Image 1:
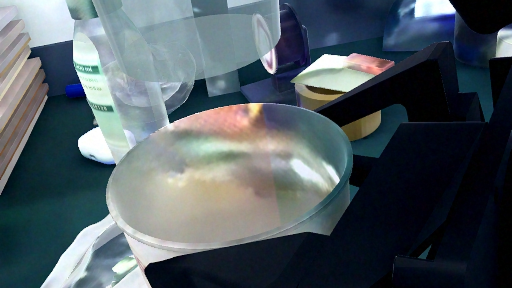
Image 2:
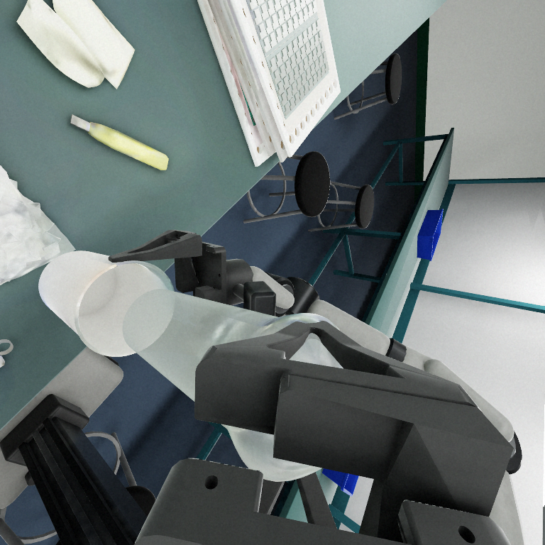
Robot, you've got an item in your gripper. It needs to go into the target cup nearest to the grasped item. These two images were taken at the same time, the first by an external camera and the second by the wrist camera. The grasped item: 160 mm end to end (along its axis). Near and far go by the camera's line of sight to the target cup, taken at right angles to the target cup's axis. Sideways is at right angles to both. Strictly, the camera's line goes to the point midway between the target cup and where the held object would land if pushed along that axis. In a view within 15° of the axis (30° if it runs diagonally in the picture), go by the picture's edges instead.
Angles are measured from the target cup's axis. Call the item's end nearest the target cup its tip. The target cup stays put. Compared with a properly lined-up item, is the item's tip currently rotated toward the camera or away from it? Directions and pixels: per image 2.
The tip is rotated 1.8° toward the camera.
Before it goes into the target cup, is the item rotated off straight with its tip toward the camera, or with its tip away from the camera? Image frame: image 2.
It's rotated with its tip toward the camera.
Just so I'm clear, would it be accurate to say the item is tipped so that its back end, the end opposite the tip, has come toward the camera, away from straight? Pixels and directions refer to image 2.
No
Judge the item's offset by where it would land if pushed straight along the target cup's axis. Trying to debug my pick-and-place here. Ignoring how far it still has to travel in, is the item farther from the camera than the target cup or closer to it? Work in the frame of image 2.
Closer
